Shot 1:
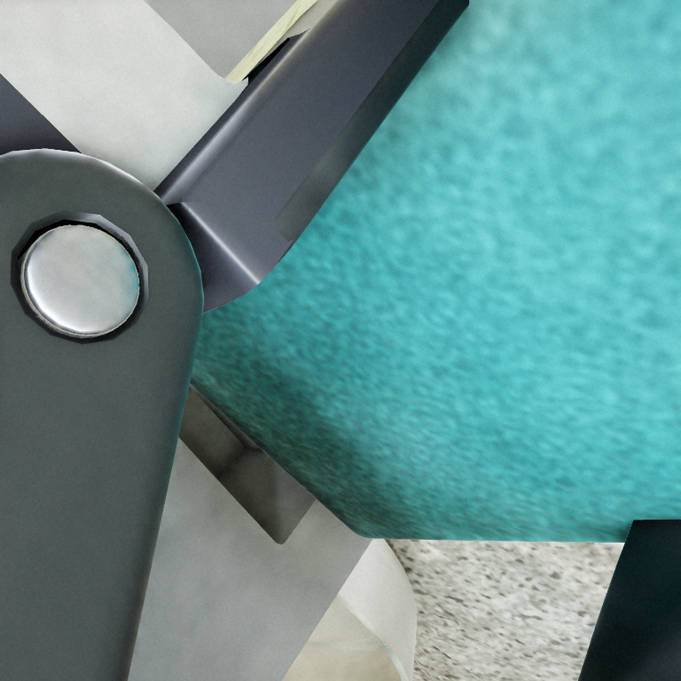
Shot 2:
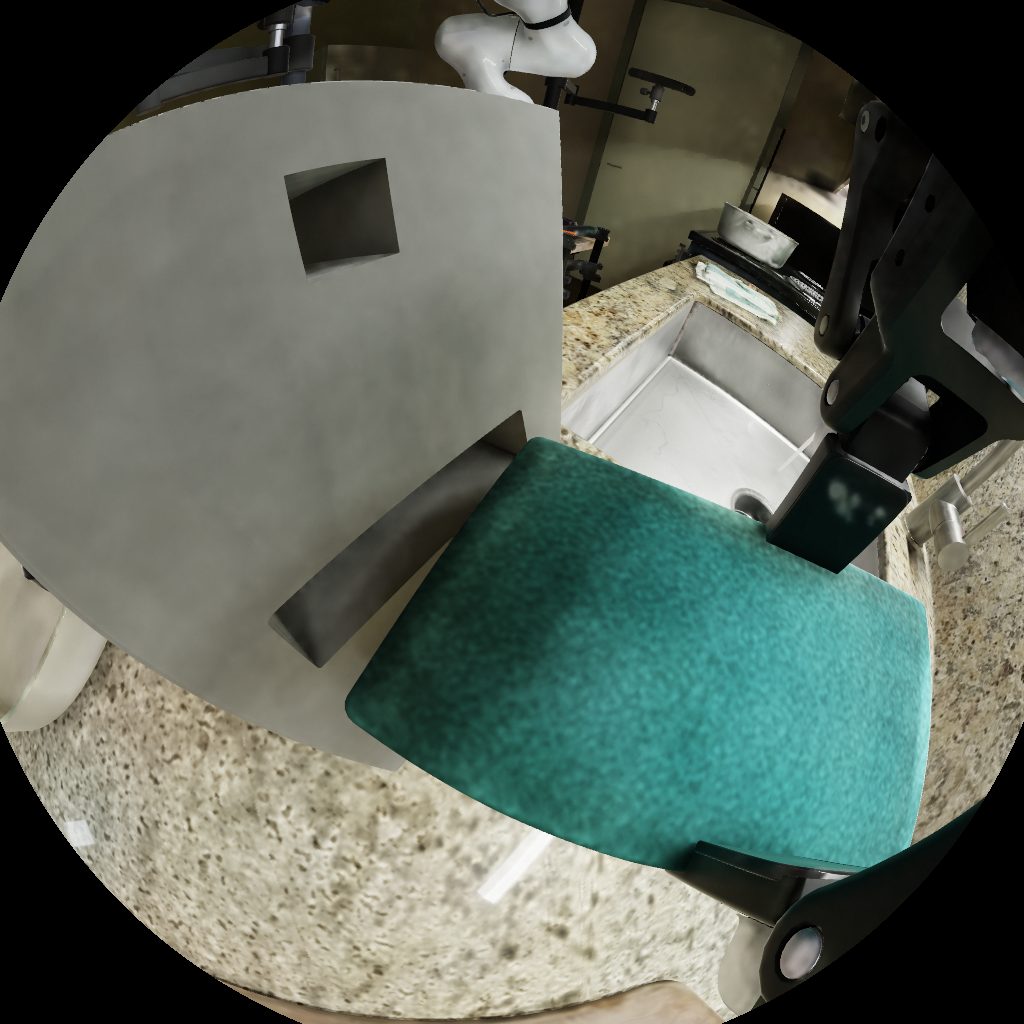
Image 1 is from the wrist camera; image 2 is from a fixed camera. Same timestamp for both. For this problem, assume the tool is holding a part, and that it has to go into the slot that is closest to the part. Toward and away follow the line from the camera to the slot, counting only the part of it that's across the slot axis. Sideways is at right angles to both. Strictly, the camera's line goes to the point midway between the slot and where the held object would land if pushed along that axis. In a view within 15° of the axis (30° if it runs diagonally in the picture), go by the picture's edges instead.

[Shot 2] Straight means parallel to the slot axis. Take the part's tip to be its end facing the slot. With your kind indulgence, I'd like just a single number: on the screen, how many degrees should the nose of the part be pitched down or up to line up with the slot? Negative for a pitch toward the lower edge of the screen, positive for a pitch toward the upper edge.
+6°
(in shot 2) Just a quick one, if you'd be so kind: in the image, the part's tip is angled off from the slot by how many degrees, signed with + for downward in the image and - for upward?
+6°
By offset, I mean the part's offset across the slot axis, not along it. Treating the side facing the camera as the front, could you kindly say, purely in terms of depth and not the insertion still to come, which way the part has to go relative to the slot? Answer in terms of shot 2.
Toward the front
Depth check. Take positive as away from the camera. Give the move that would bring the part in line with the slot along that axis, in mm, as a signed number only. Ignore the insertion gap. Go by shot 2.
-3
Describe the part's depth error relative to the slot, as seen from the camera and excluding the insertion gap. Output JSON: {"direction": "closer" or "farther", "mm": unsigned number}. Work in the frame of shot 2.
{"direction": "farther", "mm": 3}
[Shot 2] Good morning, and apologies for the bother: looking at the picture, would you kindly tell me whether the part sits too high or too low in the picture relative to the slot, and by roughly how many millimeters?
Too low, by 4 mm
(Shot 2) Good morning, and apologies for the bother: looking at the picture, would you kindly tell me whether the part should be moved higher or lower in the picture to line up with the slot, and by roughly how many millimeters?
Higher, by 4 mm
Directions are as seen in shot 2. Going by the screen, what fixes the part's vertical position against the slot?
Bring it higher
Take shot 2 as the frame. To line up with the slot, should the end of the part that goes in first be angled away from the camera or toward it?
away
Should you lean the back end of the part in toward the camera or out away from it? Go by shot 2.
toward
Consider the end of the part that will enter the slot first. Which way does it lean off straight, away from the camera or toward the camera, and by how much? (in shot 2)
Toward the camera, 10°
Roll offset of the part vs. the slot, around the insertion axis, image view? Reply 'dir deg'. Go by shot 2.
ccw 3
